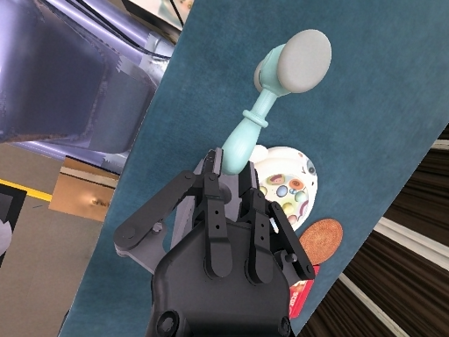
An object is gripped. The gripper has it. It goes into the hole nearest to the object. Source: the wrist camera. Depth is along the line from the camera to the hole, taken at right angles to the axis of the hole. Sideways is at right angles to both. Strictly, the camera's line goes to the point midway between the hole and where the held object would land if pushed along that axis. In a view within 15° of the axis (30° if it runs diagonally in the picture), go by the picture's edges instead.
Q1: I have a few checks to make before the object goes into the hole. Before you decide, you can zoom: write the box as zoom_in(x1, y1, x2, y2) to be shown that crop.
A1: zoom_in(160, 30, 350, 220)
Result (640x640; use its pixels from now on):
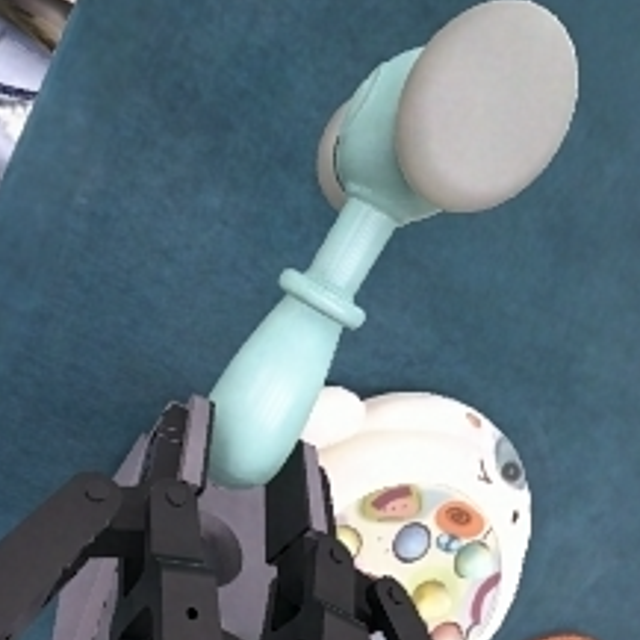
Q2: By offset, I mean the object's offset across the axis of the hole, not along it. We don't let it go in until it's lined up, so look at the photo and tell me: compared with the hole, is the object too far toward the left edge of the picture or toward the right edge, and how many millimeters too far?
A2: Toward the left edge, 12 mm
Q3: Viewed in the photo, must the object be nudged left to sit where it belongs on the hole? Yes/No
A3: No
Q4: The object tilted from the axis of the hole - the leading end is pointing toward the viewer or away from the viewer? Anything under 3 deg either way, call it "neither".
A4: Toward
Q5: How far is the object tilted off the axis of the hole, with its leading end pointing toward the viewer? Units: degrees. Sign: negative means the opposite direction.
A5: +17
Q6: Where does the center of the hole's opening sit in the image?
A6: (204, 545)
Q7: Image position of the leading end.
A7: (216, 482)
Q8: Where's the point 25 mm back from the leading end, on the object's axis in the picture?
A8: (253, 419)
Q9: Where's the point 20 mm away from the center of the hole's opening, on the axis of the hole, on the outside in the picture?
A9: (230, 518)
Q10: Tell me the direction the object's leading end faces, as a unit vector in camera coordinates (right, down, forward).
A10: [-0.47, 0.81, 0.36]
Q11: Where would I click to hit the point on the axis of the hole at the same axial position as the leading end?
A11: (250, 497)
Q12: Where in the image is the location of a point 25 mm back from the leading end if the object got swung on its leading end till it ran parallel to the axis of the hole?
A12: (256, 434)
